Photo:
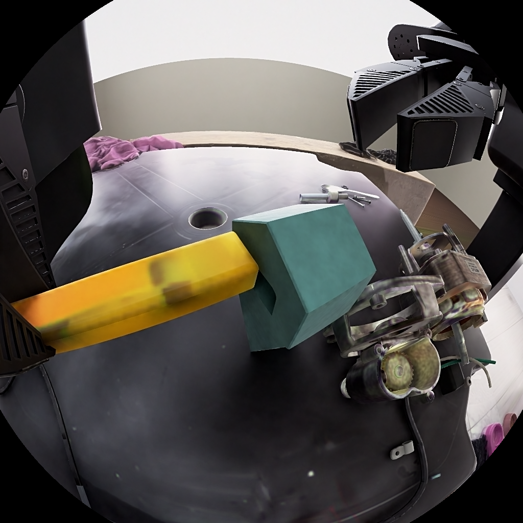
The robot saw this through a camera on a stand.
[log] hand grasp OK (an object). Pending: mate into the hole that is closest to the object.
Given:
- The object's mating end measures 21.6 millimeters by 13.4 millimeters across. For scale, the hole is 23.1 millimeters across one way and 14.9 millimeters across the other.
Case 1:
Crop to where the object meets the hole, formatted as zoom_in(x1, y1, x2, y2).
zoom_in(50, 100, 350, 400)
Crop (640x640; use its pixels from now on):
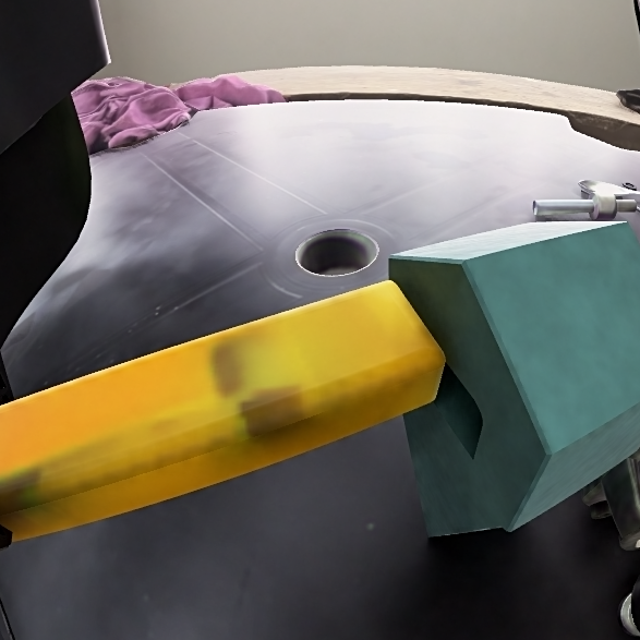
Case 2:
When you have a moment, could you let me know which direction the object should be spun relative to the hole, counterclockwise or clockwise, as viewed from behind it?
Counterclockwise
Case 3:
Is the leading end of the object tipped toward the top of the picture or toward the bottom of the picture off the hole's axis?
down
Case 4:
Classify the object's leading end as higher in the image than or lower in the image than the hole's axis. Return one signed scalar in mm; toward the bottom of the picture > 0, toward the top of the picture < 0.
-11.3
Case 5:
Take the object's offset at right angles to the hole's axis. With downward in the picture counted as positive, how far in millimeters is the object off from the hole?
-11.3 mm
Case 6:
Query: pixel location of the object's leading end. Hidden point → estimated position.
(419, 336)
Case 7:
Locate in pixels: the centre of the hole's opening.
(445, 392)
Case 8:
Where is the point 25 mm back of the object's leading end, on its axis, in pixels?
(283, 376)
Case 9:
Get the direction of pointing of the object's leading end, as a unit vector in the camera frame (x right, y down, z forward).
[0.87, -0.27, 0.41]
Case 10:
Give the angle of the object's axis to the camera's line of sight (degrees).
69
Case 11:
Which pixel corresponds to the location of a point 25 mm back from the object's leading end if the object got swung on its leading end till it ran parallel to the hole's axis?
(285, 382)
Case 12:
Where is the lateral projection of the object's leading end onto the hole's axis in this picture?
(437, 395)
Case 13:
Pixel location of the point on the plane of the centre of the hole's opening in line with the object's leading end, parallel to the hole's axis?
(427, 333)
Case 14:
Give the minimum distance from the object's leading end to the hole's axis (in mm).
11.5
